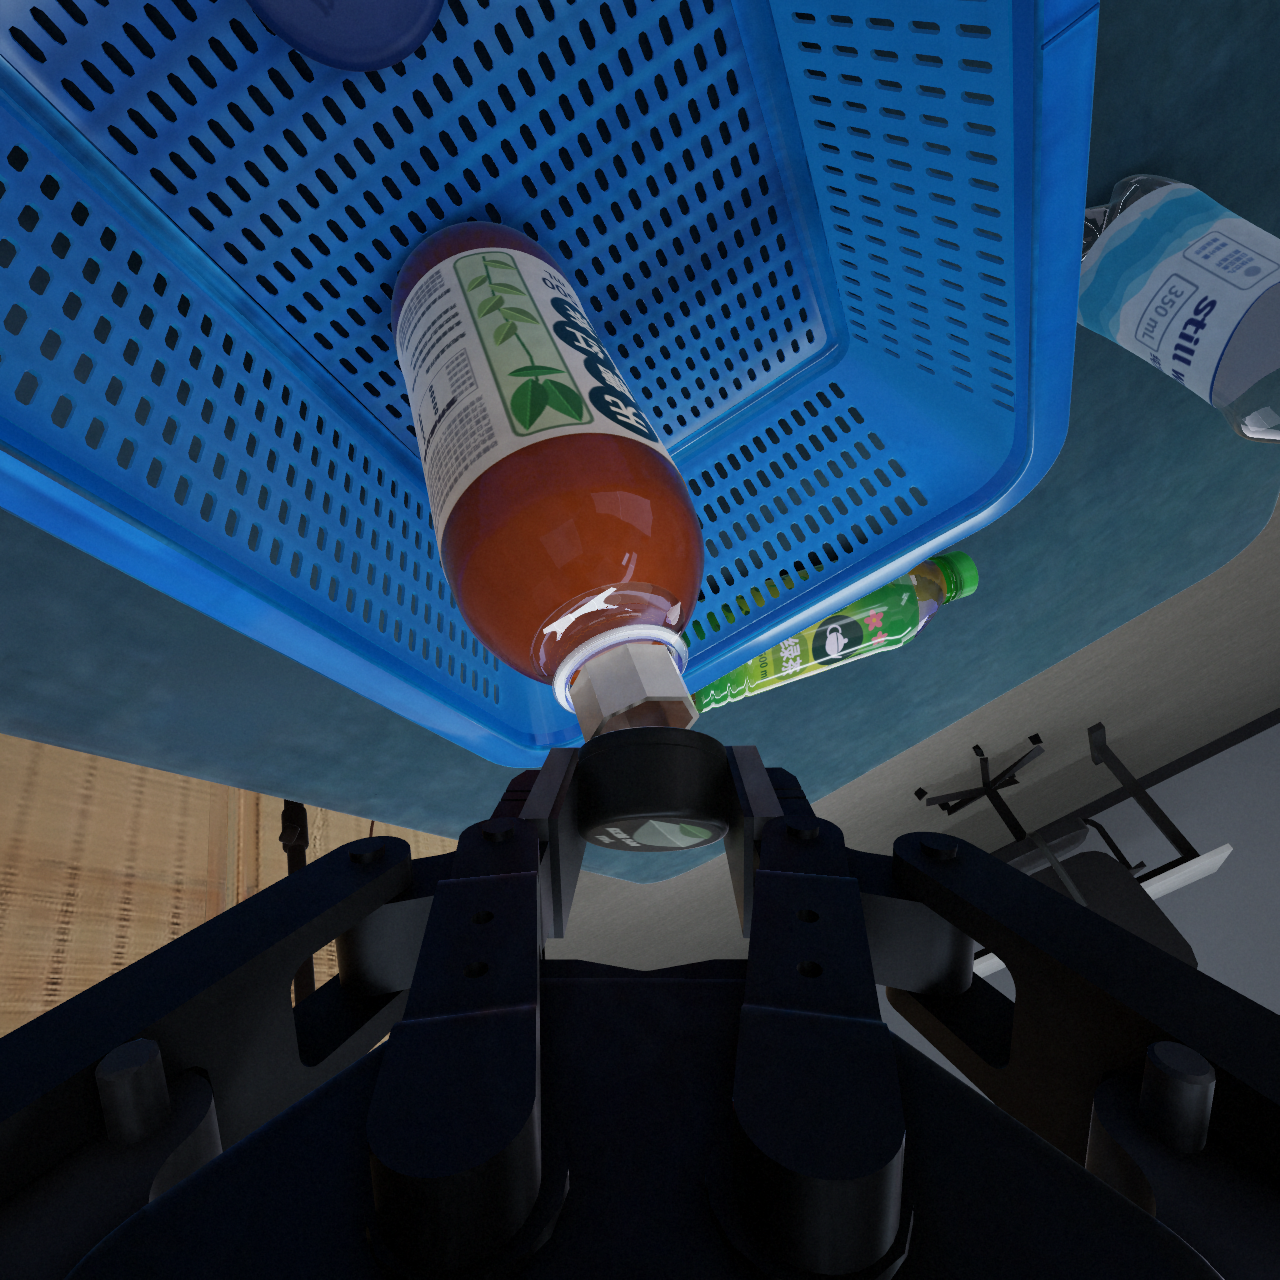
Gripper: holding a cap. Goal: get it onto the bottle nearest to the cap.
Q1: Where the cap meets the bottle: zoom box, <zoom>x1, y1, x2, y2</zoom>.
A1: <zoom>530, 650, 770, 890</zoom>
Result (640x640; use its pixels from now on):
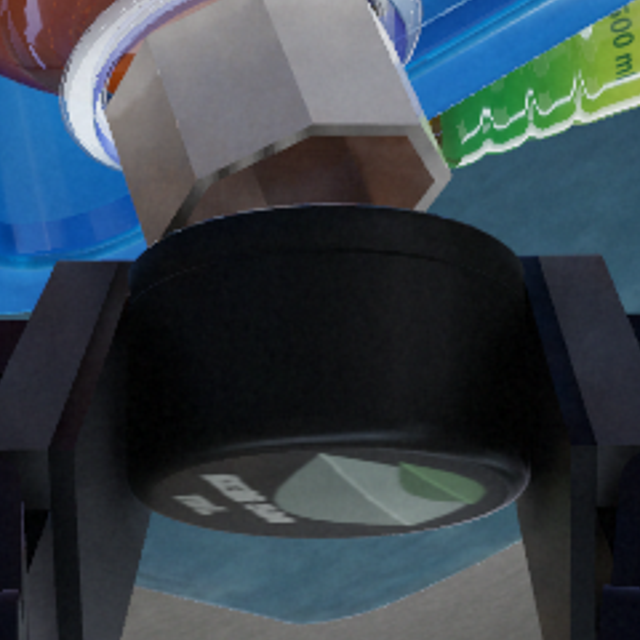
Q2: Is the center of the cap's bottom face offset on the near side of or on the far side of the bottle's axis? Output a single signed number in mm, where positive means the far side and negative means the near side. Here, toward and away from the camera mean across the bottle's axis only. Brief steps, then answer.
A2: Leading end at [325, 276], bottle at [304, 215]
Gap along the axis ≈ 5.7 mm
Pushed straight on, it lands at [302, 216]
Its miss has a component of 0.4 px to the near side
Scale that way ≈ 6.17 px/mm
Offset = 0.4 / 6.17 = 0.1 mm
Final answer: -0.1
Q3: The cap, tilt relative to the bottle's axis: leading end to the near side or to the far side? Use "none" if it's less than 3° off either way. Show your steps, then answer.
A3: If it were straight, the cap would be seen about 63° from end-on
It's seen about 70° from end-on
Its tail end leans 70 - 63 = 7° to the far side, so its leading end points to the near side
Final answer: near side
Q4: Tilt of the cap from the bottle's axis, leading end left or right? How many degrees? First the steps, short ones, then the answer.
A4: Leading end at [325, 276]
10 mm back along its center line: [327, 402]
If it were straight, that would be at [368, 388]
The difference has a component of 43.6 px left
At about 13.37 px/mm, that's 43.6 / 13.37 = 3.3 mm
Its tail end leans asin(3.3 / 10) = 19° that way, so its leading end points right
Final answer: 19° right
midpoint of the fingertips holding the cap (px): [330, 403]
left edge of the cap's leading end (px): [132, 287]
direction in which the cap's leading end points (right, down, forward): [-0.01, -0.87, 0.49]
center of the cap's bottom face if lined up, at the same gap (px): [328, 275]
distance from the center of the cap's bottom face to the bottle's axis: 0.2 mm
